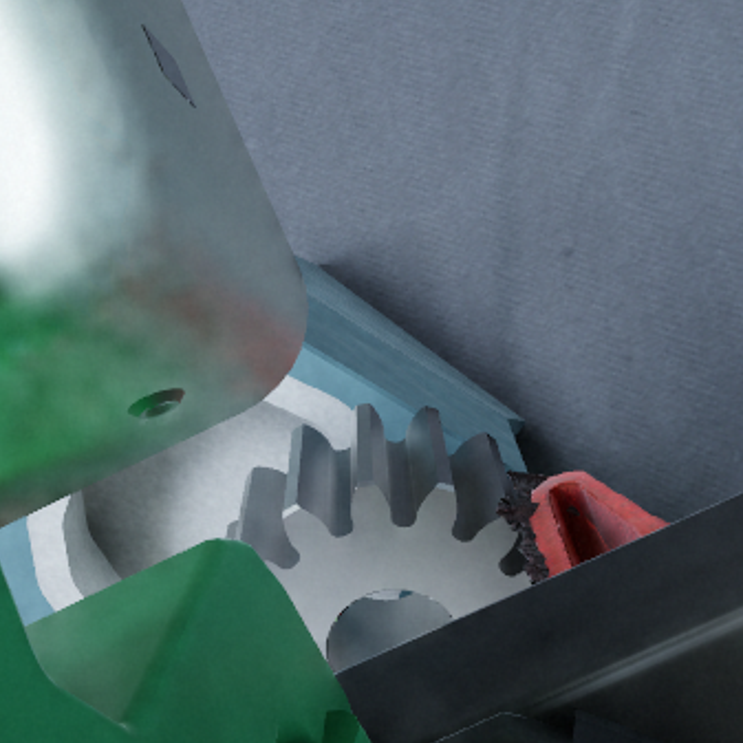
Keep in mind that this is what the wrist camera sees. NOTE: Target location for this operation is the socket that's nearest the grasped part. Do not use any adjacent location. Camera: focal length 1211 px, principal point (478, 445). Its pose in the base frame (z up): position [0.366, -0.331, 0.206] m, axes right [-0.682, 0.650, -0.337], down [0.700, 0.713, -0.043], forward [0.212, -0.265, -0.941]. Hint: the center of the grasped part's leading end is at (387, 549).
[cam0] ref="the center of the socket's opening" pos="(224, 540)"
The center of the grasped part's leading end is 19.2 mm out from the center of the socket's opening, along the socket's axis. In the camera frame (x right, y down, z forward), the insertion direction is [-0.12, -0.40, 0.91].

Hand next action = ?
Shift the grasped part 23 mm left and 9 mm away from the camera. Then push it straight in.

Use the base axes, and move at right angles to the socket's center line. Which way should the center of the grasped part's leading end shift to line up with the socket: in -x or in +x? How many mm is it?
+x, 21 mm

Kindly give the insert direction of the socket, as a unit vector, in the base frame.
[0.00, -0.60, -0.80]
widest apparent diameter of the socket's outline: 316 px
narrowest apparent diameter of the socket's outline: 274 px
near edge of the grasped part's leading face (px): (394, 400)
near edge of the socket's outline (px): (223, 394)
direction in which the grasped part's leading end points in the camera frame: [-0.10, -0.38, 0.92]
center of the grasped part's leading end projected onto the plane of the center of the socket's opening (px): (380, 488)
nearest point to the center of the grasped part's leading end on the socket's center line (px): (214, 607)
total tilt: 2 deg
